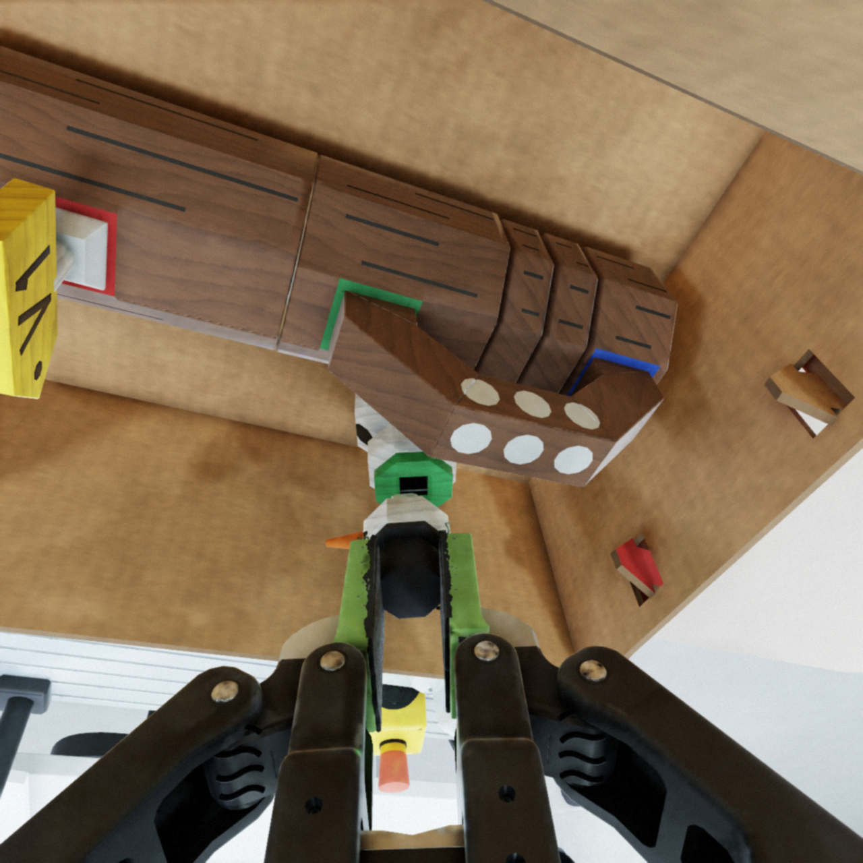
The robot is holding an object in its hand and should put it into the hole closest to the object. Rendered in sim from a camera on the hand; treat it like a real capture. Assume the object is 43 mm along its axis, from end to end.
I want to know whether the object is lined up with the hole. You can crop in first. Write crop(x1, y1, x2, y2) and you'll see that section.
crop(340, 450, 490, 600)
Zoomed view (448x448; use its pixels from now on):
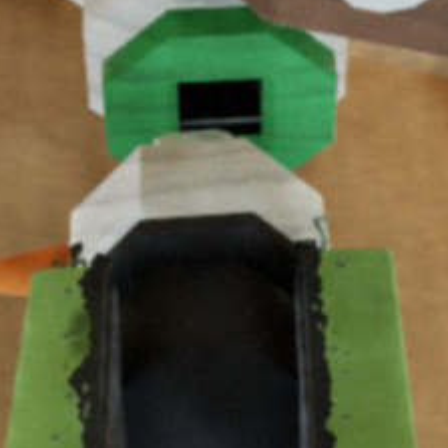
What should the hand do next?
Tilt the object's rear end 15.8° farther from the camera, pivoting on its leading end. Shift the object 3 mm right and 1 mm farther from the camera. Then slide it straight in.
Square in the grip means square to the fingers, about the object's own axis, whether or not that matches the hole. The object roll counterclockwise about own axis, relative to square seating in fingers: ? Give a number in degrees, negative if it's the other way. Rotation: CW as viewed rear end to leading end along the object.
1.1
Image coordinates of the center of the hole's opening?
[220, 117]
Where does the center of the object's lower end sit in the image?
[194, 152]
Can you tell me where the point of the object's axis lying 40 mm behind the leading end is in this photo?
[208, 402]
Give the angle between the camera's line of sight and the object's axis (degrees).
32.4°
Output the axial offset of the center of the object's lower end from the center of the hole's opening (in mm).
5 mm
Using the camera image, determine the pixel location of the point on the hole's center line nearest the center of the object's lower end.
[223, 154]
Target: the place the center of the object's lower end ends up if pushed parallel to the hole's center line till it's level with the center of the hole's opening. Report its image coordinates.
[192, 115]
